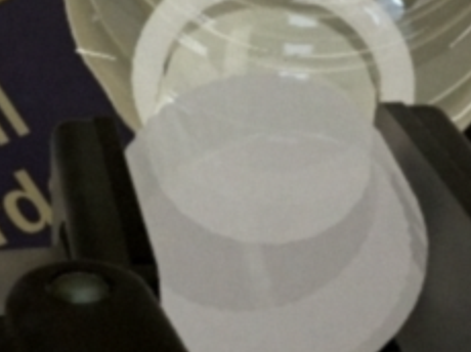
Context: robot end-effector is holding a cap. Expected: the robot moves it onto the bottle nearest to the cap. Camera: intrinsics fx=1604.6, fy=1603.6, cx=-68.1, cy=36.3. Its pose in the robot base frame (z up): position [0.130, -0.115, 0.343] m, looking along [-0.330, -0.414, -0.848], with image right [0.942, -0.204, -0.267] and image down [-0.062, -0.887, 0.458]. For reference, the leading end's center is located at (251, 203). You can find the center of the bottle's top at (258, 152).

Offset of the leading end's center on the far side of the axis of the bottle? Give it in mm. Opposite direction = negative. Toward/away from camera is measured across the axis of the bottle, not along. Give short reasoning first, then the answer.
Leading end at (251, 203), bottle at (258, 152)
Gap along the axis ≈ 10.6 mm
Pushed straight on, it lands at (261, 149)
Its miss has a component of 3.8 px to the near side
Scale that way ≈ 7.9 px/mm
Offset = 3.8 / 7.9 = 0.5 mm
Answer: -0.5
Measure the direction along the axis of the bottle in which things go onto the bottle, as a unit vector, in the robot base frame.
[0.00, 0.00, -1.00]
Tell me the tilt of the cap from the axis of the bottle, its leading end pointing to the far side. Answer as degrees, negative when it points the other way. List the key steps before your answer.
Leading end at (251, 203)
10 mm back along its center line: (271, 251)
If it were straight, that would be at (241, 259)
The difference has a component of 11.4 px to the near side
At about 8.49 px/mm, that's 11.4 / 8.49 = 1.3 mm
Its tail end leans asin(1.3 / 10) = 7° that way, so its leading end points to the far side
Answer: 7
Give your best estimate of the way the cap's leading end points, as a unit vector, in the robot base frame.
[-0.28, -0.06, -0.96]
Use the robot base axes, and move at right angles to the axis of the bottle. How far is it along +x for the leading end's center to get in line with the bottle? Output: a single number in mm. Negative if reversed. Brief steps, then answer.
Move right ≈ -0.3 mm, along [0.96, -0.27, 0.00]
Move to the far side ≈ 0.5 mm, along [-0.27, -0.96, 0.00]
x: -0.3 × 0.96 + 0.5 × -0.27 = -0.4 mm
Answer: -0.4
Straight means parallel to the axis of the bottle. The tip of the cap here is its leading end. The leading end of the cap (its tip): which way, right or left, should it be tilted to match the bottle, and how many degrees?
Right, 15°
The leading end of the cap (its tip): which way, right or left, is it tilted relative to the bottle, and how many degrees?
Left, 15°
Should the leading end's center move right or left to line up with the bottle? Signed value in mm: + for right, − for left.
-0.3
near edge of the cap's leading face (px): (270, 71)
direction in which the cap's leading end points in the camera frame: [0.00, -0.37, 0.93]
